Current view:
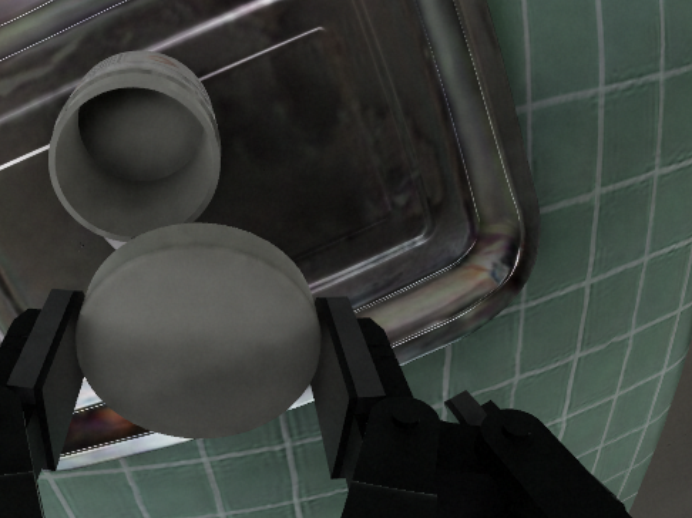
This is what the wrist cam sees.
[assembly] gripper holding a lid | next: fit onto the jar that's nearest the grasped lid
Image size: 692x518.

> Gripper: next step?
Tilt the lid's rear end 3.9 degrees right, pivoting on its leading end. Shift the lid 17 mm left and 27 mm toward the camera. Then push it straight on.

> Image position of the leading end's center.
(198, 325)

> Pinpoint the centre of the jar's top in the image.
(133, 165)

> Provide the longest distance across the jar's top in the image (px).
173 px

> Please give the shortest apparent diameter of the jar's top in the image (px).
161 px

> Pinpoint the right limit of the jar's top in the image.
(221, 167)

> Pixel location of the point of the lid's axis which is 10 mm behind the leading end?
(197, 351)

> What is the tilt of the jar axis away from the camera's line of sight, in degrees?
20.0 degrees

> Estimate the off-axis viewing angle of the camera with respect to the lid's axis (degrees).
35.1 degrees

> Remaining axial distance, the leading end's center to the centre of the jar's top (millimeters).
35 mm

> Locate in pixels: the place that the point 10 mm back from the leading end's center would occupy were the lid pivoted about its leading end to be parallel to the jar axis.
(201, 351)

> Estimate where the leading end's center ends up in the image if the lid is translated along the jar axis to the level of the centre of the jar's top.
(192, 255)
